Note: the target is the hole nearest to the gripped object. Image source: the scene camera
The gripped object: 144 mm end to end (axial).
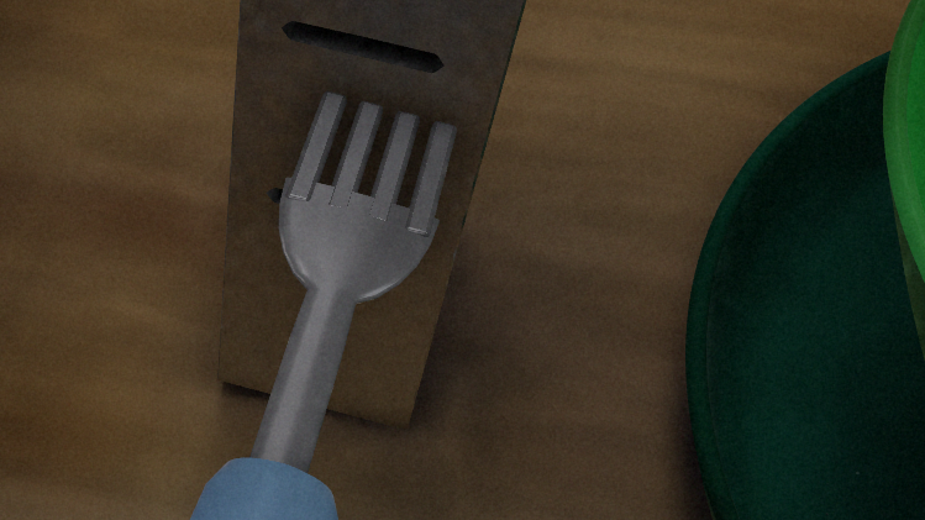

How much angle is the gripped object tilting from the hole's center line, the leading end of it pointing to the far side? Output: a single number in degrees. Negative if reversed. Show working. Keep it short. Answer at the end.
If it were straight, the gripped object would be seen about 48° from end-on
It's seen about 42° from end-on
Its back end leans 48 - 42 = 6° to the near side, so its leading end points to the far side
Final answer: 6
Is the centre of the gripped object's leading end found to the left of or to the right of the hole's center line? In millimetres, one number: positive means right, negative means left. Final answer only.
5.7
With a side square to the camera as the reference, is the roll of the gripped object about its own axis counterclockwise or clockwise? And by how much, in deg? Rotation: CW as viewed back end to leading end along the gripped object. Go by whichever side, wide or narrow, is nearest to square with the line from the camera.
2° counterclockwise
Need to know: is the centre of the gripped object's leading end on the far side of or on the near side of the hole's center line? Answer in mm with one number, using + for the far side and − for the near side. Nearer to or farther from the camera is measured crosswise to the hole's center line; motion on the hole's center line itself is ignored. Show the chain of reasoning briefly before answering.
Leading end at (390, 110), hole at (362, 46)
Gap along the axis ≈ 1.4 mm
Pushed straight in, it lands at (392, 102)
Its miss has a component of 44.9 px to the far side
Scale that way ≈ 5.5 px/mm
Offset = 44.9 / 5.5 = 8.2 mm
Final answer: 8.2
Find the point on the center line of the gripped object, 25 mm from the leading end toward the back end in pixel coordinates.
(346, 251)
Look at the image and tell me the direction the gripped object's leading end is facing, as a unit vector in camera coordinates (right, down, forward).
[0.26, -0.67, 0.70]
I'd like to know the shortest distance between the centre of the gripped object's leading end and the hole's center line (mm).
9.9
